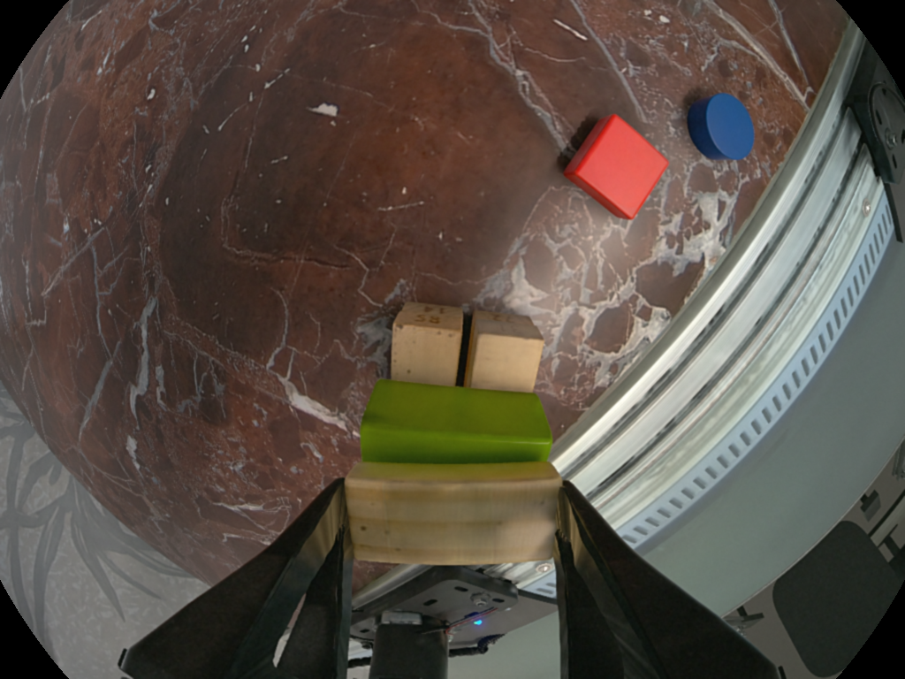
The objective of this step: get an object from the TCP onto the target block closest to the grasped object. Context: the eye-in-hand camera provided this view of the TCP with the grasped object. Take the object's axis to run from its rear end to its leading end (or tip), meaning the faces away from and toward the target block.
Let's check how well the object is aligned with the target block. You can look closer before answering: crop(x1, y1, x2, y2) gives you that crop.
crop(230, 270, 590, 630)
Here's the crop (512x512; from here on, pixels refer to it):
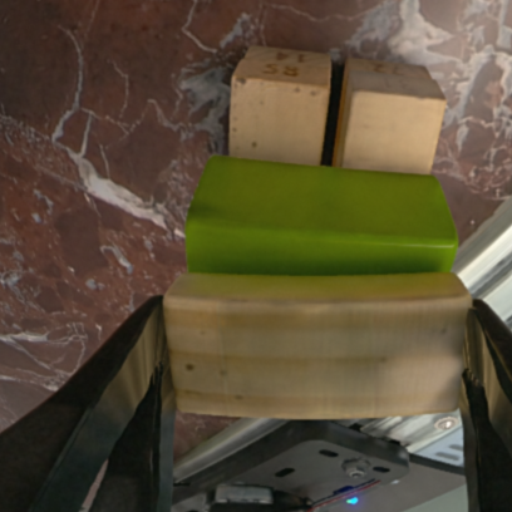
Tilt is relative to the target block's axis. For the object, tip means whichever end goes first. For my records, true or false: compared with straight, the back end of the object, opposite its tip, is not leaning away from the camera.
True
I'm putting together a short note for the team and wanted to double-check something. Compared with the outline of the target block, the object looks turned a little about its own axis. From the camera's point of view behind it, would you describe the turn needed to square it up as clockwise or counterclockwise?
Clockwise
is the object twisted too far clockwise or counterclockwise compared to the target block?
counterclockwise
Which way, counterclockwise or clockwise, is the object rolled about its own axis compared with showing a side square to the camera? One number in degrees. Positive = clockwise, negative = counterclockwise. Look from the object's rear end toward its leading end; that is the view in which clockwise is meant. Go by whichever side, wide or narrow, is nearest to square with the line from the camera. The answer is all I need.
-2
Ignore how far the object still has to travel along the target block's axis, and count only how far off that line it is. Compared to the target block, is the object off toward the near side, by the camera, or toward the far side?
Toward the far side, 7 mm.
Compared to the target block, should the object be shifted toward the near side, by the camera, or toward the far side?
Toward the near side, 7 mm.
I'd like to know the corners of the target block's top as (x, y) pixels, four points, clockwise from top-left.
(182, 218), (462, 243), (431, 332), (189, 312)
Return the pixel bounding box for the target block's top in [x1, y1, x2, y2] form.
[182, 218, 462, 332]
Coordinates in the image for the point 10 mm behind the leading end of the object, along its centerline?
(317, 355)
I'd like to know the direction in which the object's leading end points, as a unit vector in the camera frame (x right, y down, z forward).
[0.02, -0.03, 1.00]
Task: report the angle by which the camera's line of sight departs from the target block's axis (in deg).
44
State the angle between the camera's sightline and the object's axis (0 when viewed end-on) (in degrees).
28
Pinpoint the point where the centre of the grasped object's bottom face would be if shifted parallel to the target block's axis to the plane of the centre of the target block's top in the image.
(319, 304)
